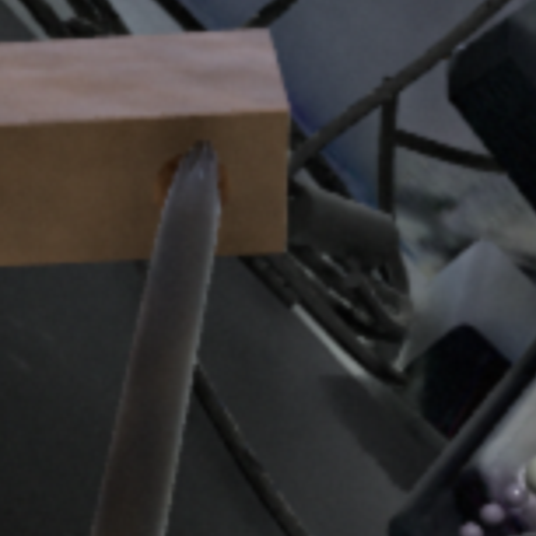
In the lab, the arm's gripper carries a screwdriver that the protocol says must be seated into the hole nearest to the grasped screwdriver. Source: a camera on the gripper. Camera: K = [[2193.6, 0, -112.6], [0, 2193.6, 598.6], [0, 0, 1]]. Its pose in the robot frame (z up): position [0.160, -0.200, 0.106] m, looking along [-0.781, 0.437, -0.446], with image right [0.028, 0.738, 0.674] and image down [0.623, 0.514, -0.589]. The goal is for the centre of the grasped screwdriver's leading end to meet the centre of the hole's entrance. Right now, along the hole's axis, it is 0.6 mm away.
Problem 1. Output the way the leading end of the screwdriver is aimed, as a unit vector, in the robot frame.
[-0.97, 0.15, 0.18]
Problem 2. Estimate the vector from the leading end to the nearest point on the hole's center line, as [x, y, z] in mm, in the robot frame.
[0.3, 2.9, -4.5]
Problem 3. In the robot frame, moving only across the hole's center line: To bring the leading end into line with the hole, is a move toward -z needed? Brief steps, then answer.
Move to the right ≈ -2.1 mm, along [0.06, 0.56, 0.83]
Move further from the camera ≈ 4.9 mm, along [0.08, 0.82, -0.56]
z: -2.1 × 0.83 + 4.9 × -0.56 = -4.5 mm
So: yes
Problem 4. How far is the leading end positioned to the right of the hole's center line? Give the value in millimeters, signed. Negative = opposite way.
2.1
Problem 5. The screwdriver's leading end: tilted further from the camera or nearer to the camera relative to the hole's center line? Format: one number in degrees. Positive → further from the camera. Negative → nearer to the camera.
-4
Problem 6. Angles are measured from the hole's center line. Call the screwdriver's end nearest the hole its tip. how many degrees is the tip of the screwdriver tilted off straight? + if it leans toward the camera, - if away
+4°
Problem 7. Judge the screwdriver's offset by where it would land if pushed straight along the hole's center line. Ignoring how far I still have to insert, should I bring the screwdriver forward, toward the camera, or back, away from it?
I should bring it back.
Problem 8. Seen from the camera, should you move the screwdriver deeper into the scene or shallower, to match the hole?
Deeper
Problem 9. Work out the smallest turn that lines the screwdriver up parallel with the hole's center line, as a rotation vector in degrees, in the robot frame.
[-1, -11, 3]
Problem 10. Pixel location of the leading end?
(204, 144)
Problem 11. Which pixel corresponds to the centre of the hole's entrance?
(191, 187)
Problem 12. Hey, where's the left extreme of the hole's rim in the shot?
(153, 195)
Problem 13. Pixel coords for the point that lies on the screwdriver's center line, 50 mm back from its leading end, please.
(151, 411)
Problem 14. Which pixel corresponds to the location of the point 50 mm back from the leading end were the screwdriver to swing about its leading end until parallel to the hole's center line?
(244, 367)
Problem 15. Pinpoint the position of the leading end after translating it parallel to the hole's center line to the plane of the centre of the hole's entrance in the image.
(204, 142)
